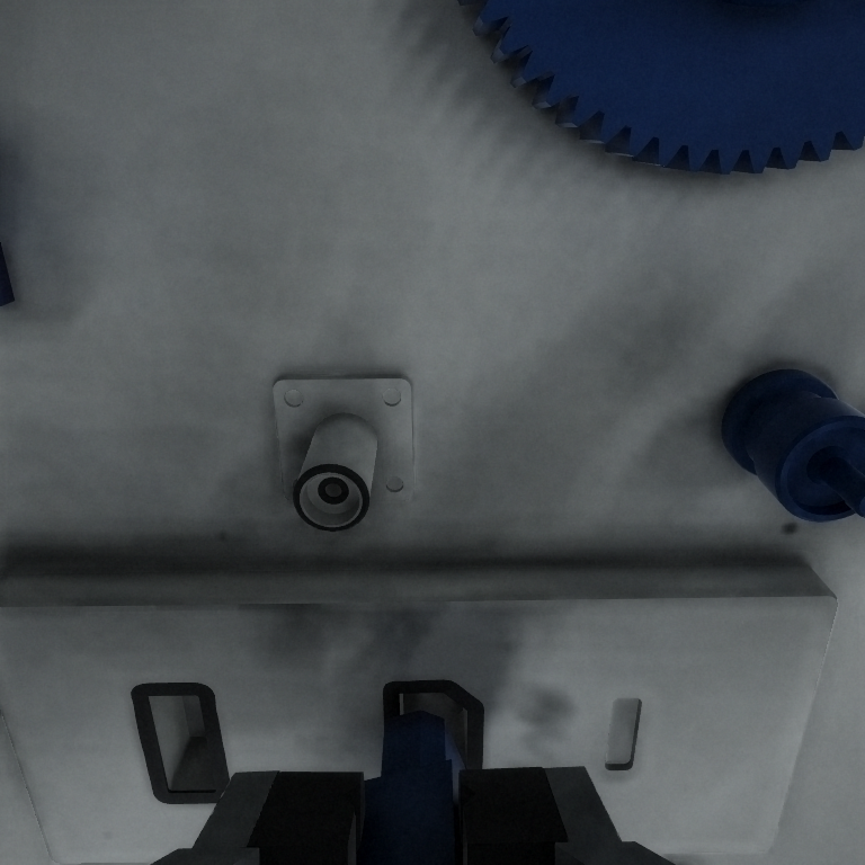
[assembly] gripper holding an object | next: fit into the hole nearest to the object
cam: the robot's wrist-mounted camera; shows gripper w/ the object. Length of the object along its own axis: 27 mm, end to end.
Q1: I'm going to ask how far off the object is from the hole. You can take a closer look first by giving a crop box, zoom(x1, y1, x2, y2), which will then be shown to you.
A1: zoom(290, 615, 540, 865)
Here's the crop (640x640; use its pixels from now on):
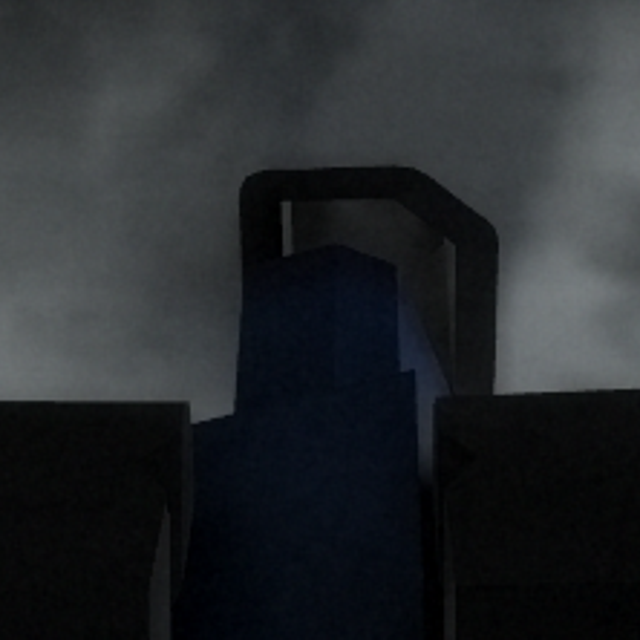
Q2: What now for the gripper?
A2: It's lined up and straight, so push it straight in.
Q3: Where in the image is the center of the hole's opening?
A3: [369, 323]
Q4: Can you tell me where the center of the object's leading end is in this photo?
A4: [363, 360]
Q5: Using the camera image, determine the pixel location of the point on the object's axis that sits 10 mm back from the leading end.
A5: [365, 523]
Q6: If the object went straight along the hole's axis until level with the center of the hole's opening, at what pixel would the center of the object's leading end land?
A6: [362, 328]
